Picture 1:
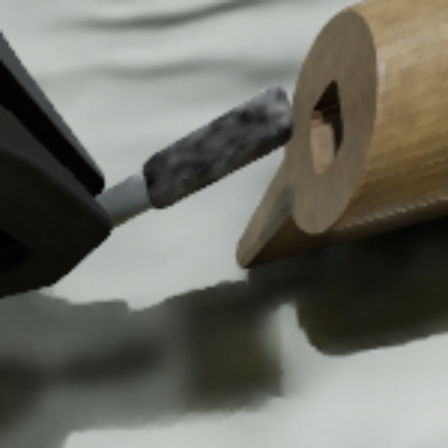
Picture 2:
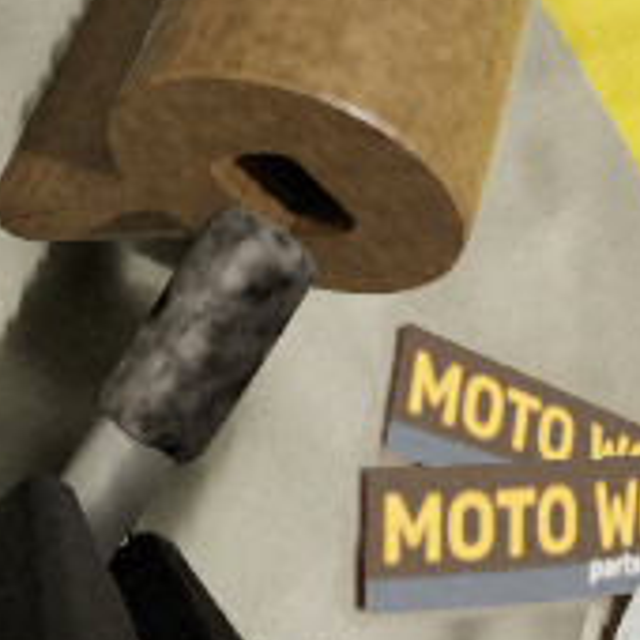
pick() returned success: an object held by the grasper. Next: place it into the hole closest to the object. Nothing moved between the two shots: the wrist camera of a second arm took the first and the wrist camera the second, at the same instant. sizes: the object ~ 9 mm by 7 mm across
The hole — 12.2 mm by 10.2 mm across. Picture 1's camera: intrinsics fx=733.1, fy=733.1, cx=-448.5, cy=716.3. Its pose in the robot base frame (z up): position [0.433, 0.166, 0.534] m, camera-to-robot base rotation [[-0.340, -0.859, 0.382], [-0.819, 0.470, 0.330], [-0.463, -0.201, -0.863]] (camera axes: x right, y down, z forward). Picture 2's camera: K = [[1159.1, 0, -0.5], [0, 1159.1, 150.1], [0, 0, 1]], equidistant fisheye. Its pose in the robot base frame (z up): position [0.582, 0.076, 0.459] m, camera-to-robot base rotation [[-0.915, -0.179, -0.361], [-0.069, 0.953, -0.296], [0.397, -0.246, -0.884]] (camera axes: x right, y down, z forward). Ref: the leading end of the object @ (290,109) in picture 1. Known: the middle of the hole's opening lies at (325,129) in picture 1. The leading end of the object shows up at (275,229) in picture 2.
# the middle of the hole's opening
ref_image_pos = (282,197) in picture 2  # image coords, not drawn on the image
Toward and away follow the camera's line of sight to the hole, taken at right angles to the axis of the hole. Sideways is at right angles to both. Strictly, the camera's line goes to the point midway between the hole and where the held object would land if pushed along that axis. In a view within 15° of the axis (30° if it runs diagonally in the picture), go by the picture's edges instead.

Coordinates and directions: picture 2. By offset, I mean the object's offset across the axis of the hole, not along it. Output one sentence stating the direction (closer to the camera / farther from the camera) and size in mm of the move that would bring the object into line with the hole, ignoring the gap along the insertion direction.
Move it 5.3 mm farther from the camera.
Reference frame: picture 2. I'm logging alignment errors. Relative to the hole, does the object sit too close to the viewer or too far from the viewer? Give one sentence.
It sits too close to the viewer.
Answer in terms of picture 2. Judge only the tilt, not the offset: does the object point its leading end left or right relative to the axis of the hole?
right
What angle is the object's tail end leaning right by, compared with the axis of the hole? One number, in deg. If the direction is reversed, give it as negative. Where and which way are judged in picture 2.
-11
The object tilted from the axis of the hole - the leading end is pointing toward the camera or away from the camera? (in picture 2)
toward
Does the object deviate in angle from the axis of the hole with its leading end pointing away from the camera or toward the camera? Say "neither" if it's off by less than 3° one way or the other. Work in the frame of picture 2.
toward
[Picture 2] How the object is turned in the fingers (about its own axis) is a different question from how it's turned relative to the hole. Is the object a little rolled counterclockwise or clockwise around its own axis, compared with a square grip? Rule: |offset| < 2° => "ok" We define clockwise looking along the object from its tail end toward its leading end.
clockwise
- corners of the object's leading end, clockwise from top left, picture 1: (283,76), (294,124), (297,140), (286,94)
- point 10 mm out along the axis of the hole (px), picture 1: (250,154)
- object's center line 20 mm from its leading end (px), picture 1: (145,189)
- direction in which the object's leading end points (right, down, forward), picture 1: [0.64, -0.16, -0.75]
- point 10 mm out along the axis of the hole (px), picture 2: (242,297)
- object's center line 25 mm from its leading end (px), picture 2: (103,493)
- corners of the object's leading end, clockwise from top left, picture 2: (218,192), (267,213), (332,265), (282,242)
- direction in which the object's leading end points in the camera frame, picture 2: [0.55, -0.84, 0.05]
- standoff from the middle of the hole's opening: 5.7 mm
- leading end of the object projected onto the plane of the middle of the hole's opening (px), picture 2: (297,170)
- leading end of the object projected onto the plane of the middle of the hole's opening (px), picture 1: (335,93)
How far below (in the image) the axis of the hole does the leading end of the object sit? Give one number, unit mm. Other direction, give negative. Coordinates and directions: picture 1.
-4.8
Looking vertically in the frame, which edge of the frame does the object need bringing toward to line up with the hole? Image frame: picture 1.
The bottom edge
